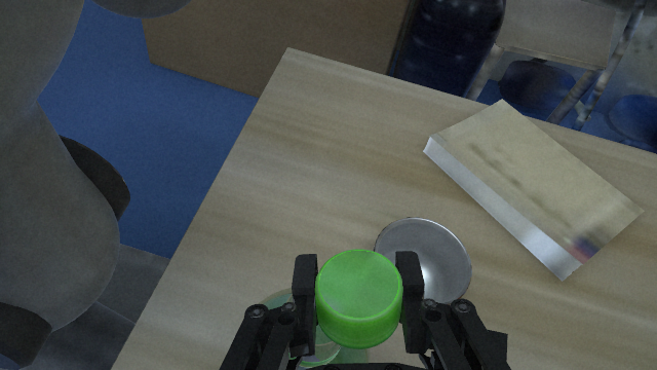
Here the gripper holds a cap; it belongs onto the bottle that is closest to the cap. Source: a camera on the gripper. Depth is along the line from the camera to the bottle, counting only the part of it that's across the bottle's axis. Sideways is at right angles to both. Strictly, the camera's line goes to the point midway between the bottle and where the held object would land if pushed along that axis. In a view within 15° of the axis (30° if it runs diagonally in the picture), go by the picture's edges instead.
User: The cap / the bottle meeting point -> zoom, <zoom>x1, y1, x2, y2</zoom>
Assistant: <zoom>240, 160, 450, 370</zoom>
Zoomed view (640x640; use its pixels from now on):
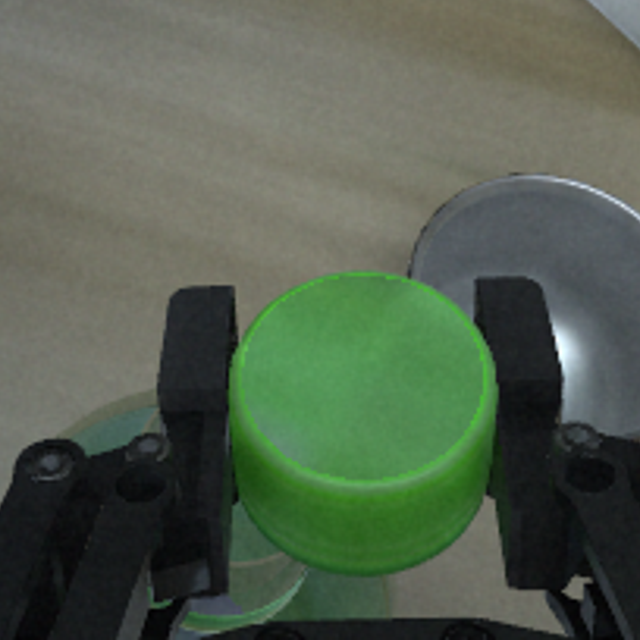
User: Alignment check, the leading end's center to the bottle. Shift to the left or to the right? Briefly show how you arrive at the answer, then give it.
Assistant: Leading end at (360, 456), bottle at (236, 470)
Gap along the axis ≈ 6.7 mm
Pushed straight on, it lands at (350, 477)
Its miss has a component of 108.3 px to the right
Scale that way ≈ 8.35 px/mm
Offset = 108.3 / 8.35 = 13.0 mm
=> Left
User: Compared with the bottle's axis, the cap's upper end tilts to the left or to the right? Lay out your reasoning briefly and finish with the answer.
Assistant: Leading end at (360, 456)
10 mm back along its center line: (359, 409)
If it were straight, that would be at (377, 422)
The difference has a component of 21.5 px to the left
At about 9.01 px/mm, that's 21.5 / 9.01 = 2.4 mm
Its upper end leans asin(2.4 / 10) = 14° that way, so its leading end points to the right
=> Left
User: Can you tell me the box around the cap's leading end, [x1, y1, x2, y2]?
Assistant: [233, 349, 490, 577]
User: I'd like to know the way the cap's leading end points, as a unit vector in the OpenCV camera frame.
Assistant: [0.06, 0.71, 0.70]
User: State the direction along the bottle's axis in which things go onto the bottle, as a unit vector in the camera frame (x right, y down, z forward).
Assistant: [-0.14, 0.59, 0.80]
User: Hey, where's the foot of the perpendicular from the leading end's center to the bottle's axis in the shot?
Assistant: (243, 449)
